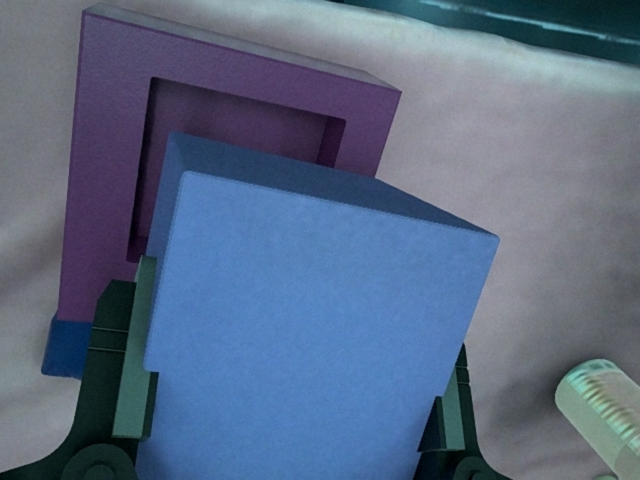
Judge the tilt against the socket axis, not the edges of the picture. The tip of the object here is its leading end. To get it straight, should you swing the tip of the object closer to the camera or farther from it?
closer
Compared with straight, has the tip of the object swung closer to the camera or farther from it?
farther
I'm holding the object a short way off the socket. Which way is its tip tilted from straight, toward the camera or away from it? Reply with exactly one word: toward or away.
away
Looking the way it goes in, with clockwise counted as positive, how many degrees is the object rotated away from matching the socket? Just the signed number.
+2.5
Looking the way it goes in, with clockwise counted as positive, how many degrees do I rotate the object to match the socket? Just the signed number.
-2.5
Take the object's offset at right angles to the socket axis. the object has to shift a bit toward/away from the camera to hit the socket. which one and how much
toward, 10.0 mm
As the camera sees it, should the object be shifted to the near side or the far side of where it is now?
the near side
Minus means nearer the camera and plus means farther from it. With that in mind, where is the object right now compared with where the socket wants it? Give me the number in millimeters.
+10.0 mm
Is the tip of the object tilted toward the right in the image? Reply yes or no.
no
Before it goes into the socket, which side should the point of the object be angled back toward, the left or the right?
It should be angled back toward the right.
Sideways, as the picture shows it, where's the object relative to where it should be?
Too far right
